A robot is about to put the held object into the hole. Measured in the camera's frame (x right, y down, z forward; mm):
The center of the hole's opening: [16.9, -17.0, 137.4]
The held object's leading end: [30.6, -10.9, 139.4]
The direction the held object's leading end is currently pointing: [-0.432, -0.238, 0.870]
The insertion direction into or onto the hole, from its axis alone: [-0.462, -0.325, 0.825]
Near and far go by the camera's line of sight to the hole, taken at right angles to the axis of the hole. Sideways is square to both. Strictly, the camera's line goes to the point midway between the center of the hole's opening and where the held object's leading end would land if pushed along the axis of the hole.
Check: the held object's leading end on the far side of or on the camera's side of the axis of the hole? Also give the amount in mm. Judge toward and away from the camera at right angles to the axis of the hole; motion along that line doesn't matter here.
far side, 14 mm
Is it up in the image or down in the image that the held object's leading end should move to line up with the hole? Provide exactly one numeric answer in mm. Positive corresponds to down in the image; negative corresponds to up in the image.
-1
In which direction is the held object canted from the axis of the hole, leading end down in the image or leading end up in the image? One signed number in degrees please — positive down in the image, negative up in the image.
4
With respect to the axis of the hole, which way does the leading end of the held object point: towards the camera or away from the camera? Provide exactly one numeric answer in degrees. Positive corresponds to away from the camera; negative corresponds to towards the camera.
4
